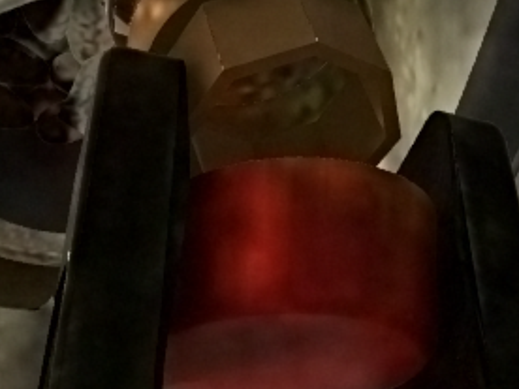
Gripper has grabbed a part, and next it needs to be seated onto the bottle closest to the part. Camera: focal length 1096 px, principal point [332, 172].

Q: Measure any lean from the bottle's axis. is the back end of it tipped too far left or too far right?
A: left
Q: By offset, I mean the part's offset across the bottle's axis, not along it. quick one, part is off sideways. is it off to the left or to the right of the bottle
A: to the left
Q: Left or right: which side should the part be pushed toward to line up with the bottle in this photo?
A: right
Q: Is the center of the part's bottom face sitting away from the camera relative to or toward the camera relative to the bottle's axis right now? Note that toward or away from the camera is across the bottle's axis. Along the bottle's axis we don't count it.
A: Away
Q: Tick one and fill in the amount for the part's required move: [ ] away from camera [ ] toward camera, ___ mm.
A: Toward camera, 5.4 mm
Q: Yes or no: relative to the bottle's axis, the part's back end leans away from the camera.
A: Yes
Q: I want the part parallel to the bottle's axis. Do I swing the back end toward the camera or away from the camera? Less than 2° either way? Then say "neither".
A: Toward
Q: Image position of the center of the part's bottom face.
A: [290, 226]
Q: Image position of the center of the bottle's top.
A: [293, 137]
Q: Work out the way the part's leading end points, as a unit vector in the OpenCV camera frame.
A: [-0.03, -0.85, 0.52]
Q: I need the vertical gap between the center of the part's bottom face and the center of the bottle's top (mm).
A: 5.1 mm
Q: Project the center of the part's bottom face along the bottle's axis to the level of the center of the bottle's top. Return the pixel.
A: [277, 187]
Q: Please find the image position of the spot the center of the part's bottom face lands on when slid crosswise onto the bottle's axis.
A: [307, 176]
